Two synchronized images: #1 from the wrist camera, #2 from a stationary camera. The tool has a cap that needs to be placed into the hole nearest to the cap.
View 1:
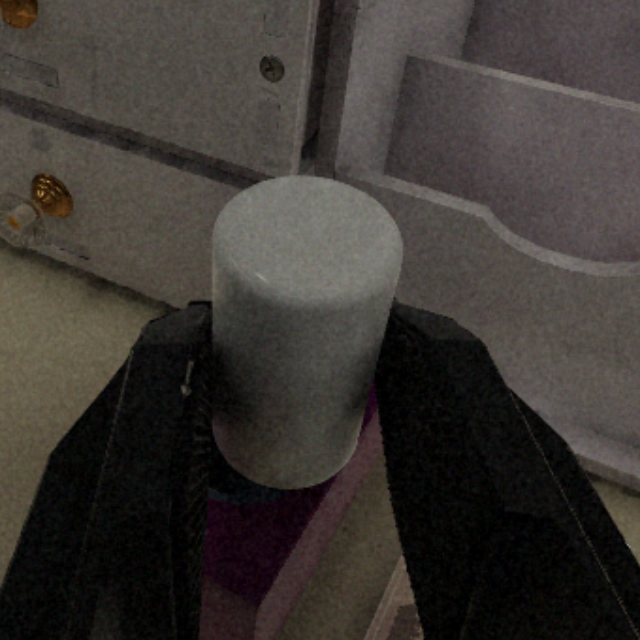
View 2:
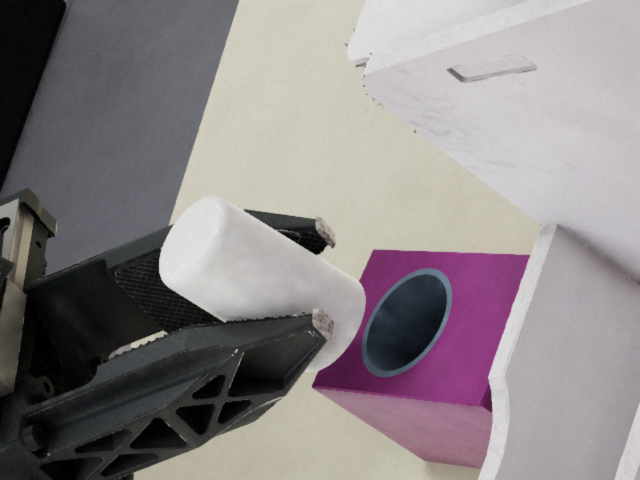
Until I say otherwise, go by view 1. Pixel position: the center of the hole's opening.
(245, 434)
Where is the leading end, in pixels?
(285, 421)
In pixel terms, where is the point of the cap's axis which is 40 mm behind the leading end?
(307, 242)
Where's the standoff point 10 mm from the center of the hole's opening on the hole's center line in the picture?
(247, 402)
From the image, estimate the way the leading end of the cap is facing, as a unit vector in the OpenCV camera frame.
[-0.06, 0.71, 0.70]
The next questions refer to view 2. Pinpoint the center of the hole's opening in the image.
(406, 322)
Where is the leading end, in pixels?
(330, 325)
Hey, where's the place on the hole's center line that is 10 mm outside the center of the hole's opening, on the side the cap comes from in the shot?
(376, 301)
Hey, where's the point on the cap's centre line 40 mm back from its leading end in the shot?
(197, 243)
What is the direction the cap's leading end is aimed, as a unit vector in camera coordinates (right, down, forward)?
[0.74, 0.47, 0.49]
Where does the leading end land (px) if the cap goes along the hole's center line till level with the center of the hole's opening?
(379, 358)
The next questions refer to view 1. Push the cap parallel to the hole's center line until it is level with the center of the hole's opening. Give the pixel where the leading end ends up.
(279, 474)
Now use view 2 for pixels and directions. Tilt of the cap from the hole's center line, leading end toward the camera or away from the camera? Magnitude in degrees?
toward, 2°
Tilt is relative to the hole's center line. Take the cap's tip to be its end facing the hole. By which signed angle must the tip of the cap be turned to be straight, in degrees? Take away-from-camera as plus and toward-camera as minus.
+2°
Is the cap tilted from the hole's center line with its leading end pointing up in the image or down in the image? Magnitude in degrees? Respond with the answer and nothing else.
up, 2°
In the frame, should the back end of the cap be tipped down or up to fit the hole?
up
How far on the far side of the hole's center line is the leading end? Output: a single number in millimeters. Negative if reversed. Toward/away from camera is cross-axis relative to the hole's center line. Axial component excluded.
0.7
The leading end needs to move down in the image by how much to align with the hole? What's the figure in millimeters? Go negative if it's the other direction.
-10.4
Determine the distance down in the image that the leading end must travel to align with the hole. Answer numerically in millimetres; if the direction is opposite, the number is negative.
-10.4
